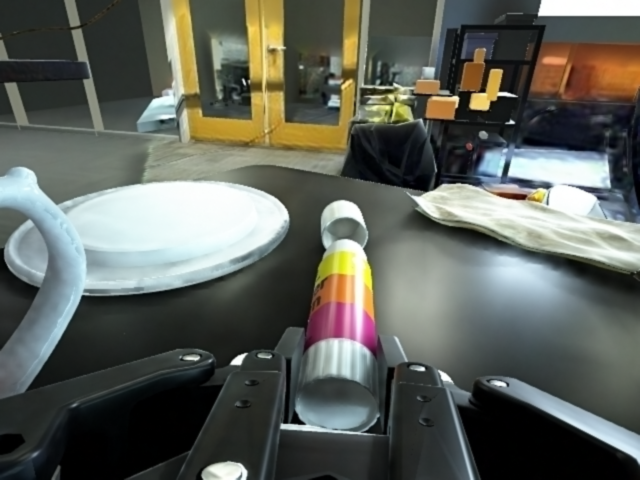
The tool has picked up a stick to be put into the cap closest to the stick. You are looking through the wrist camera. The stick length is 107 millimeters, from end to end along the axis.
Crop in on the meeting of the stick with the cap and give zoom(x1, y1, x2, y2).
zoom(230, 180, 440, 390)
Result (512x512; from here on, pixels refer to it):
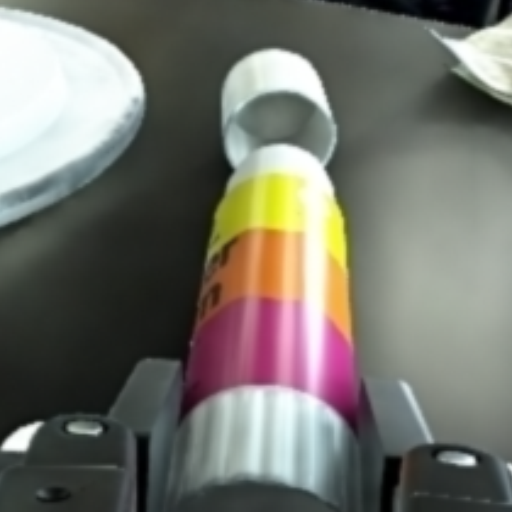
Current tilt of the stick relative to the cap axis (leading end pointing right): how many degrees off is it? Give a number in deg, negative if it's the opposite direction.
6
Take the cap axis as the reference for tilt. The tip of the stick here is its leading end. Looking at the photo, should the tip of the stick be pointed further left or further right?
It should be pointed further left.
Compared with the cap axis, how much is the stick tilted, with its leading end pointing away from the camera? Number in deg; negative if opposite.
1
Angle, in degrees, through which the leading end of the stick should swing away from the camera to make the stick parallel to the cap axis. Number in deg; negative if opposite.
-1
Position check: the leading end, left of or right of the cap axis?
Left
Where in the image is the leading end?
(280, 187)
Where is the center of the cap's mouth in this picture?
(279, 138)
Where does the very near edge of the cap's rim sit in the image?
(271, 91)
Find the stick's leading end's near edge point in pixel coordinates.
(272, 144)
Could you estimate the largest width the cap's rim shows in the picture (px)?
105 px
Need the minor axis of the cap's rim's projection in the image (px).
93 px
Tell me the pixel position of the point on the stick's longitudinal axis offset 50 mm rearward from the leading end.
(273, 309)
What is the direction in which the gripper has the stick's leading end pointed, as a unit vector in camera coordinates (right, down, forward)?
[0.09, -0.44, 0.89]
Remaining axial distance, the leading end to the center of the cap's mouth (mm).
24.0 mm
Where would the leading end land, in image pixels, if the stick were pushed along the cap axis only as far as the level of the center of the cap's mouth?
(273, 144)
